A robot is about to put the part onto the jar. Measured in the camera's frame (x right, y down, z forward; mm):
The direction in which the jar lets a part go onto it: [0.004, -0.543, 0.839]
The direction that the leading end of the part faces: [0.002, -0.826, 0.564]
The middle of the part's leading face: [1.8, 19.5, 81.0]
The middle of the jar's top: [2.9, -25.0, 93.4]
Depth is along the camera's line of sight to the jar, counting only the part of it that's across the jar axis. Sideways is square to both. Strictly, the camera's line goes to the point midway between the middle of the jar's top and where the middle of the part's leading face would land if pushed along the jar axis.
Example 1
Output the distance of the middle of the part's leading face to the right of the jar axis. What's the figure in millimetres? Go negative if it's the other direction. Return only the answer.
-2
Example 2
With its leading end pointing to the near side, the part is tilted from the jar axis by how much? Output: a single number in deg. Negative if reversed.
23
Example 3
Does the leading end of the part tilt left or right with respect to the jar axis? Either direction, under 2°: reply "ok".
ok
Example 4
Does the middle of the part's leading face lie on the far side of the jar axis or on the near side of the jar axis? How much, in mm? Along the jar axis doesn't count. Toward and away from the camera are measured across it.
31 mm to the far side
